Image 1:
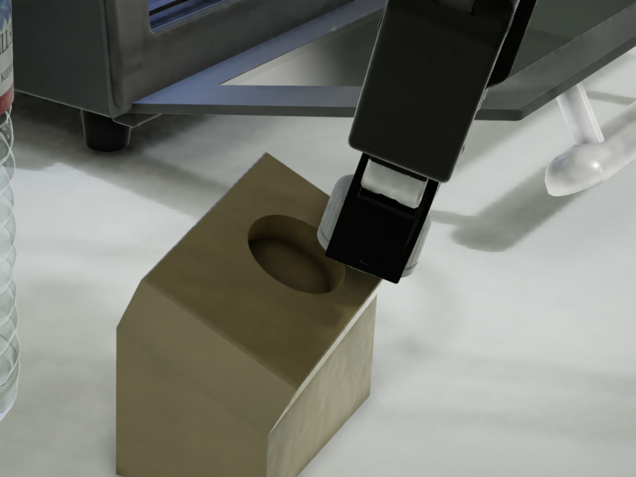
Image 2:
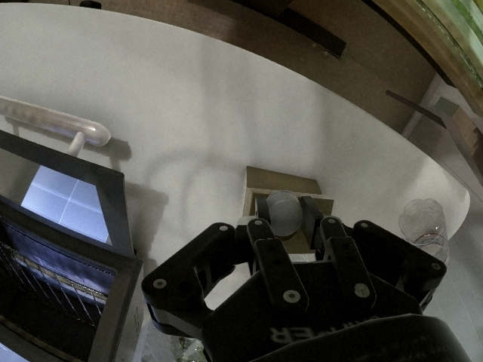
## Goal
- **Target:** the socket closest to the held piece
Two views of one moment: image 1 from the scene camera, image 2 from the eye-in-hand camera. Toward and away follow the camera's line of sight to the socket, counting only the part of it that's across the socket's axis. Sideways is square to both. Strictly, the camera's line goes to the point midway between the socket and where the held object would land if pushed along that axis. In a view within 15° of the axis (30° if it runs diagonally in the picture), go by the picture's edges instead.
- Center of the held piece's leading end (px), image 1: (366, 249)
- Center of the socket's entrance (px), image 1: (296, 253)
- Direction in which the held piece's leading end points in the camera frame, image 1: [-0.31, 0.83, 0.46]
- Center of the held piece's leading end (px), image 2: (281, 208)
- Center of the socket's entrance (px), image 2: (284, 224)
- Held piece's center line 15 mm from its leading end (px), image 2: (284, 217)
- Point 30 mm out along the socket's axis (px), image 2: (299, 238)
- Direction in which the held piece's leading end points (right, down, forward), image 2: [0.02, -0.32, 0.95]
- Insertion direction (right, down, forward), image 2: [-0.20, -0.16, 0.97]
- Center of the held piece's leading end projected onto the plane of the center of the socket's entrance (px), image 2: (277, 205)
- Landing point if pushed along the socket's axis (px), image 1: (353, 269)
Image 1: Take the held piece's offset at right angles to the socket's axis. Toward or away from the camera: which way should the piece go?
Toward the camera
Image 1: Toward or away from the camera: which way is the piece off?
Away from the camera
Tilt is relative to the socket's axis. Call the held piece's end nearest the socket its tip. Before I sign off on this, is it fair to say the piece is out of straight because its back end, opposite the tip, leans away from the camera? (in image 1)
Yes
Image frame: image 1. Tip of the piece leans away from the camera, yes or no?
No
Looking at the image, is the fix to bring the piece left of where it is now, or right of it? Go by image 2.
The fix is to bring it right.
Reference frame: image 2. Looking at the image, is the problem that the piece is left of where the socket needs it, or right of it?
It's left of it.
